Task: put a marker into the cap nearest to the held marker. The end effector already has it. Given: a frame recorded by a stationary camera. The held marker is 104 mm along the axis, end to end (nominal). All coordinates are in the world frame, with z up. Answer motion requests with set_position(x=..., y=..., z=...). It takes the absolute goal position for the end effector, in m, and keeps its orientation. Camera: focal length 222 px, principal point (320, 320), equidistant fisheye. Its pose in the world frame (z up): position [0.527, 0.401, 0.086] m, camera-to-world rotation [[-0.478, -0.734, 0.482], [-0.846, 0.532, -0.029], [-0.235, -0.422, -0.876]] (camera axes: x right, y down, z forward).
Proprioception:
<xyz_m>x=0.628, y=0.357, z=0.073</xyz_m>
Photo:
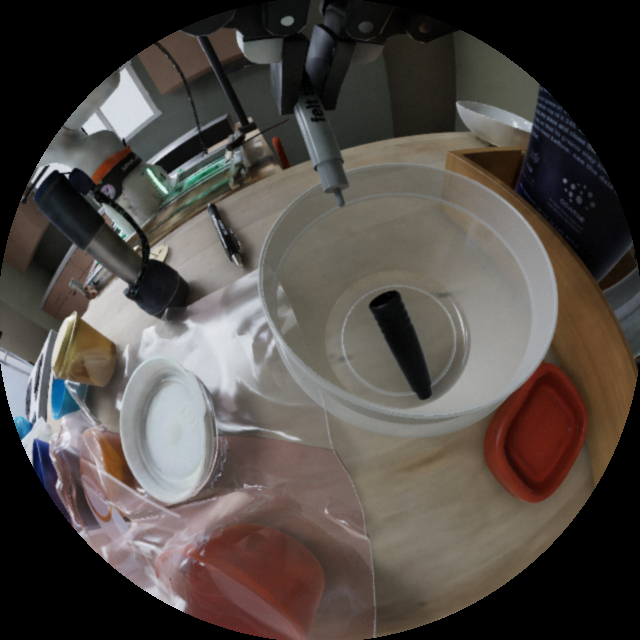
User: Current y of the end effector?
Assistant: 0.357
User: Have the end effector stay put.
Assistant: set_position(x=0.628, y=0.357, z=0.073)
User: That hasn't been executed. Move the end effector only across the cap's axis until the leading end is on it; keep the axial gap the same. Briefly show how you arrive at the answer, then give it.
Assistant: Now at x=0.628, y=0.357, z=0.073
Move by x=-0.002, y=0.004, z=0.002
x: 0.628 - 0.002 = 0.626
y: 0.357 + 0.004 = 0.361
z: 0.073 + 0.002 = 0.075
Answer: set_position(x=0.626, y=0.361, z=0.075)
